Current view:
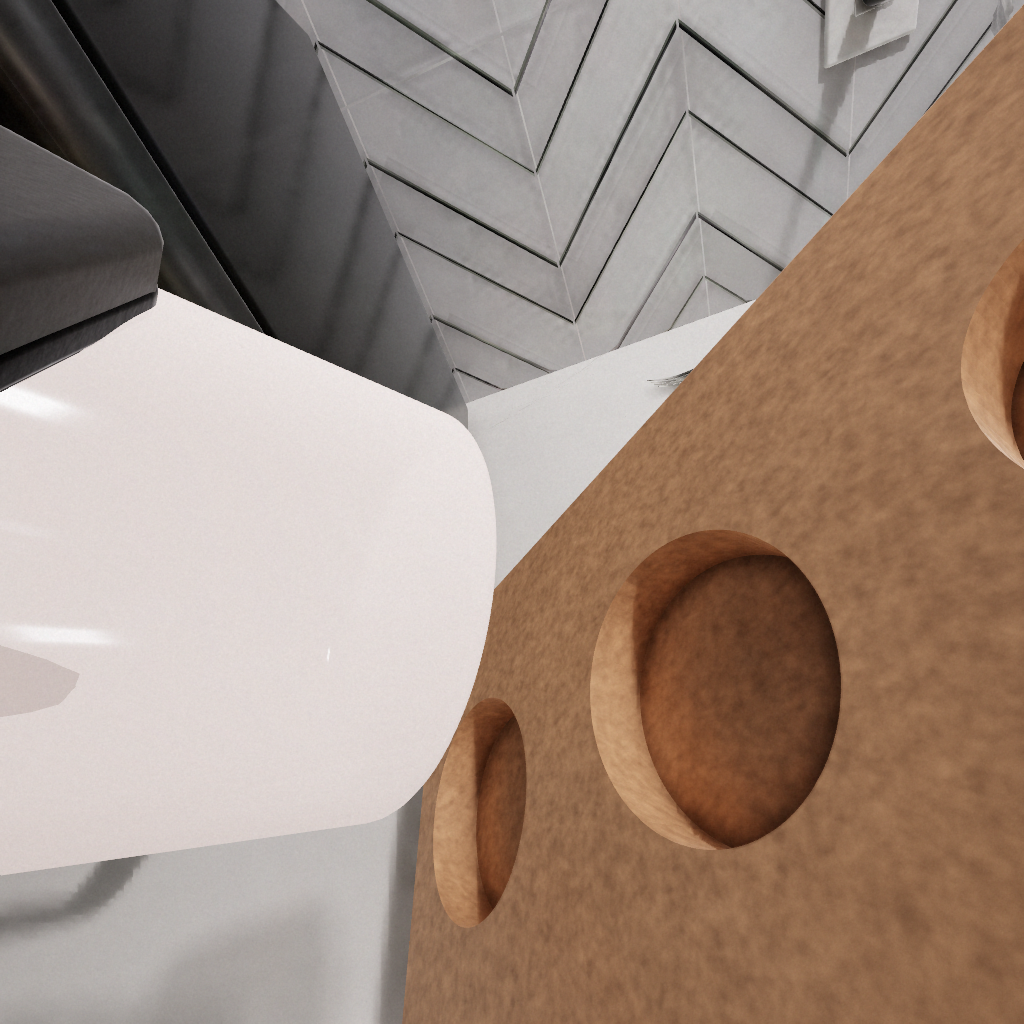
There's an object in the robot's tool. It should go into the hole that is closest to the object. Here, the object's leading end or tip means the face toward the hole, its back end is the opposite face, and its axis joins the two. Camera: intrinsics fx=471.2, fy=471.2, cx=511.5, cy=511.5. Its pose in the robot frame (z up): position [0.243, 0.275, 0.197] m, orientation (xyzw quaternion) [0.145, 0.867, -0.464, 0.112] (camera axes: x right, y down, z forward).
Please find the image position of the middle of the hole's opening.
(683, 668)

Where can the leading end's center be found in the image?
(407, 599)

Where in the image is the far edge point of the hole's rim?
(596, 642)

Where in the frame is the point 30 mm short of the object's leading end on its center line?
(80, 548)

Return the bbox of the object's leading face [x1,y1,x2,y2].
[346, 427, 507, 812]

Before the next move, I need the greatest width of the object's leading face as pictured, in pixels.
391 px

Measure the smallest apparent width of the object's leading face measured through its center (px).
146 px

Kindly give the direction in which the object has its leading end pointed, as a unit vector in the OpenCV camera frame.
[0.82, 0.24, 0.51]

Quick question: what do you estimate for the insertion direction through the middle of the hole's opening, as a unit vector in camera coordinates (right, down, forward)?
[0.86, 0.36, 0.38]

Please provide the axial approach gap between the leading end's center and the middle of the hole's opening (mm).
45.7 mm

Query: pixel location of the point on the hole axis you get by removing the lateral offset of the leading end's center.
(412, 581)

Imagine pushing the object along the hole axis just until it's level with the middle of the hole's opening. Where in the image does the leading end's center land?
(683, 683)

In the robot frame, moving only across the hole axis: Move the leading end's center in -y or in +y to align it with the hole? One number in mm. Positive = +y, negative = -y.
-1.8

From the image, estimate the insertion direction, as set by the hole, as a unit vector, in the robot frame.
[-0.65, 0.00, -0.76]

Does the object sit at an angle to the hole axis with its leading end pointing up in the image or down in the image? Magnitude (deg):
up, 7.3°

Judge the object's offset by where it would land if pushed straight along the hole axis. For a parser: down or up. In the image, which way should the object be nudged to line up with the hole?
up

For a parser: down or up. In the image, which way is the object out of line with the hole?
down

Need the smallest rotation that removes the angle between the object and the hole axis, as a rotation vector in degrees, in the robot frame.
[8, -1, -7]

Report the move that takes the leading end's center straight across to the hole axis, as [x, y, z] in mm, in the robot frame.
[-1.0, -1.8, 0.9]

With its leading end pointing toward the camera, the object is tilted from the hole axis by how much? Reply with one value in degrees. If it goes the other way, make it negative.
-7.3

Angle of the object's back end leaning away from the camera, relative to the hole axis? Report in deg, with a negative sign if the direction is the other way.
-7.3

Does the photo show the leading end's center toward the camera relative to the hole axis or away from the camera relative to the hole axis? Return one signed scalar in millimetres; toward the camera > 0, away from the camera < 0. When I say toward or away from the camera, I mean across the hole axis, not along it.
+0.5
